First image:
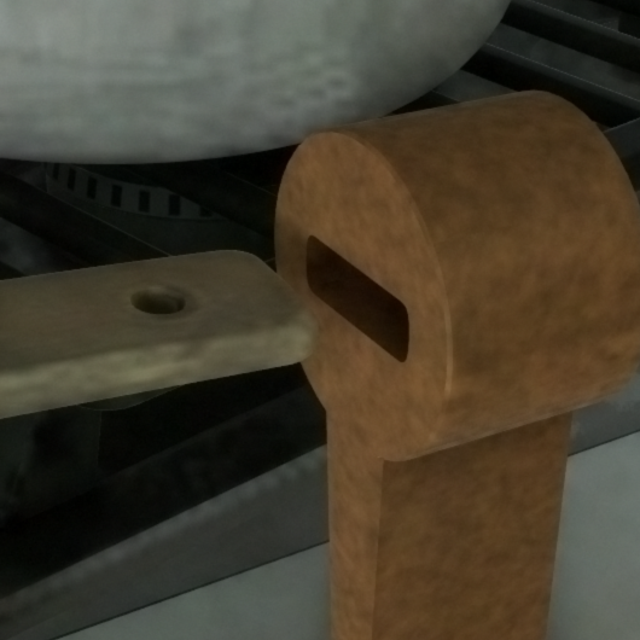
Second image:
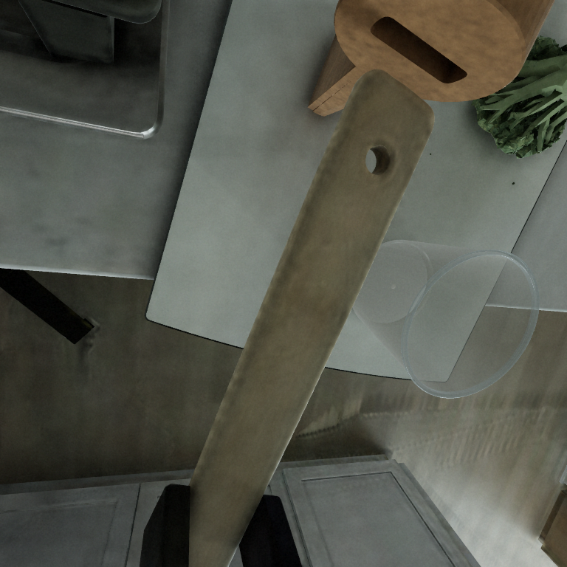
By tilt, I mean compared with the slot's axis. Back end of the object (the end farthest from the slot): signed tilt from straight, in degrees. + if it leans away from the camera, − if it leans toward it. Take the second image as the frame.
-3.8°

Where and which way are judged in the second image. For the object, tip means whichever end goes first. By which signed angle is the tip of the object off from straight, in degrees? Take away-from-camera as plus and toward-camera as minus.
+3.8°

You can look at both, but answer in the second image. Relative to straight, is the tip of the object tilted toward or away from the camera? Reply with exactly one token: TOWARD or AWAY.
AWAY

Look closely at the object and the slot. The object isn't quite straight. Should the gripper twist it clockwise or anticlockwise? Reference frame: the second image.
anticlockwise

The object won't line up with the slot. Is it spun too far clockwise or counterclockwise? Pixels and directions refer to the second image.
It's spun 3.1° too far clockwise.

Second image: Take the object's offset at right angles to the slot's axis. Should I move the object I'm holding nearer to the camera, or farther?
I should move it farther.

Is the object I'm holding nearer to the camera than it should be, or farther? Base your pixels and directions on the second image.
It's nearer than it should be.
